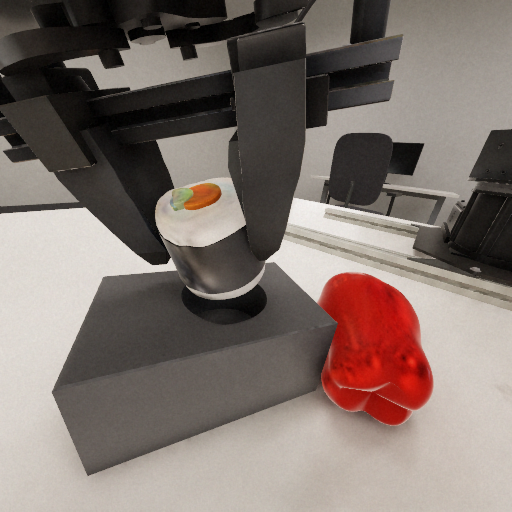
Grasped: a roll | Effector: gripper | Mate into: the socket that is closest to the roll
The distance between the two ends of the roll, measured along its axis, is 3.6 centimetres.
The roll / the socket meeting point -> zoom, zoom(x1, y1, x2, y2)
zoom(130, 160, 350, 380)
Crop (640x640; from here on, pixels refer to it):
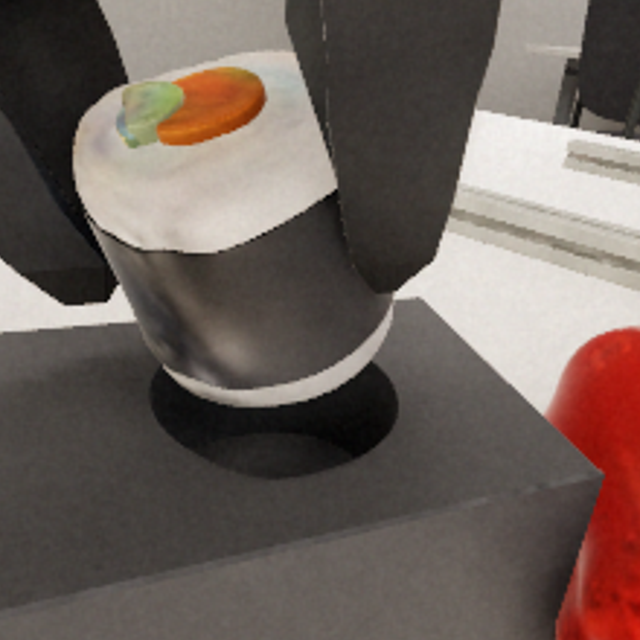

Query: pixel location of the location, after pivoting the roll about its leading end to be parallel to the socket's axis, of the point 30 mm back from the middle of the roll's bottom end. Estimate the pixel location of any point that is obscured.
x=287, y=108

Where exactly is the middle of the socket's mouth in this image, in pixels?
x=273, y=390

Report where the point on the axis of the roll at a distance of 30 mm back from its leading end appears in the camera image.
x=210, y=133

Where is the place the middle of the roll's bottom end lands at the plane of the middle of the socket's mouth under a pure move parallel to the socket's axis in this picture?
x=272, y=392

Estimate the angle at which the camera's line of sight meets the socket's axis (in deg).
56 degrees

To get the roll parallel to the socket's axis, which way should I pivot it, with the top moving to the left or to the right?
right

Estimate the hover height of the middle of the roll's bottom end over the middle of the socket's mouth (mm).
12 mm

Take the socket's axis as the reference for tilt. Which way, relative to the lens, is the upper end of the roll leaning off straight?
Toward the lens

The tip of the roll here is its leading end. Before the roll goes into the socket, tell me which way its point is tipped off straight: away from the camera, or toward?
Away

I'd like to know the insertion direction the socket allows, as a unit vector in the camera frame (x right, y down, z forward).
[-0.10, 0.91, 0.40]

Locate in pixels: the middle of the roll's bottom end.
x=276, y=320
